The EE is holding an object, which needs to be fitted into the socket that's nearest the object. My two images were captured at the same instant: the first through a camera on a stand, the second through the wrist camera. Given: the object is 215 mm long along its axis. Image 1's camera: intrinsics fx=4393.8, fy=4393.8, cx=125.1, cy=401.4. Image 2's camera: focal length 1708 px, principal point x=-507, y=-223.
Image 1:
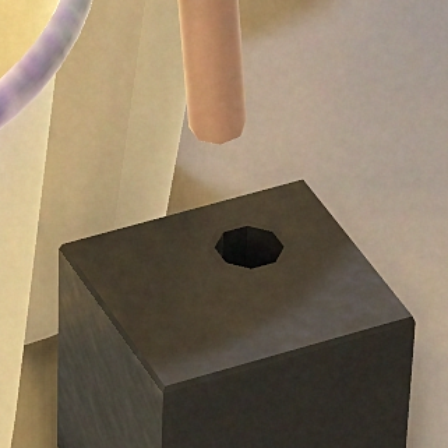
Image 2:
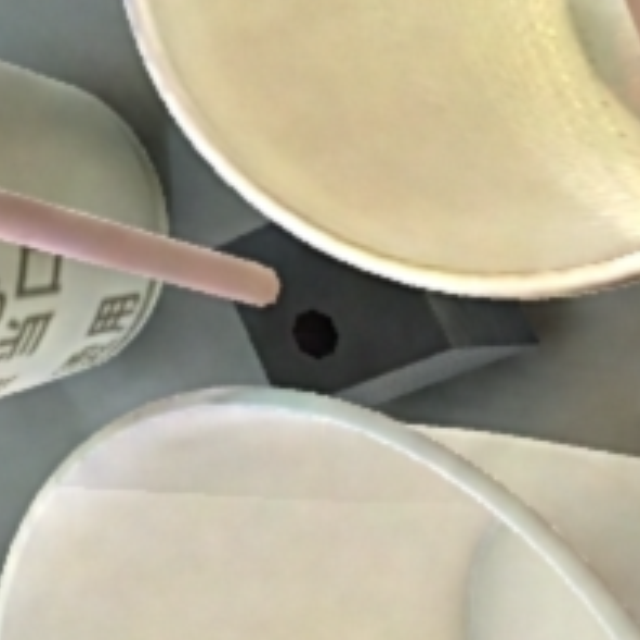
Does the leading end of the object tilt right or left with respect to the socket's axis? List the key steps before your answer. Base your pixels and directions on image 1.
Leading end at x=218, y=126
10 mm back along its center line: x=212, y=51
If it were straight, that would be at x=221, y=42
The difference has a component of 8.5 px left
At about 10.36 px/mm, that's 8.5 / 10.36 = 0.8 mm
Its rear end leans asin(0.8 / 10) = 5° that way, so its leading end points right
So: right

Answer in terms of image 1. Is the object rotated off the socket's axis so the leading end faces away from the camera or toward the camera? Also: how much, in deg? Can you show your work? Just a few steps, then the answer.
If it were straight, the object would be seen about 53° from end-on
It's seen about 46° from end-on
Its rear end leans 53 - 46 = 7° toward the camera, so its leading end points away from the camera
So: away, 7 degrees

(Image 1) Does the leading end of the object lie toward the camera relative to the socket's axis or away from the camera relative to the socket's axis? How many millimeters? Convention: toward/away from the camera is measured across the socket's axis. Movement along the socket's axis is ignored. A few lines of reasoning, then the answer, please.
Image 1: leading end at x=218, y=126, socket at x=249, y=247
Image 2: leading end at x=261, y=285, socket at x=315, y=333
Let g be the gap along the axis, d the offset away from image 1's camera, and s the offset to the right in image 1
s ≈ -3.6 mm
In image 1 it looks 11.7 mm out along the axis: 0.79 g + 0.62 d = 11.7
In image 2 it looks -6.7 mm across the axis (down is positive): 0.98 d - 0.17 s = -6.7
Solving: g = 20.7 mm, d = -7.5 mm
So: toward, 7.5 mm
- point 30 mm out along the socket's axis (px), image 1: x=259, y=6
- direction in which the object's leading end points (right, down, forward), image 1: [0.07, 0.67, 0.74]
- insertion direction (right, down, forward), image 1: [-0.02, 0.76, 0.64]
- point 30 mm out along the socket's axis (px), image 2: x=200, y=338
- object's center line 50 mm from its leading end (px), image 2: x=72, y=233
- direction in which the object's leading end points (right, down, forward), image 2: [0.74, 0.31, 0.61]
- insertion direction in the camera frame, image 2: [0.80, 0.16, 0.57]
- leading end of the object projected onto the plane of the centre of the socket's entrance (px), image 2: x=337, y=284
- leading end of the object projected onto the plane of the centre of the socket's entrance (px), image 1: x=211, y=291
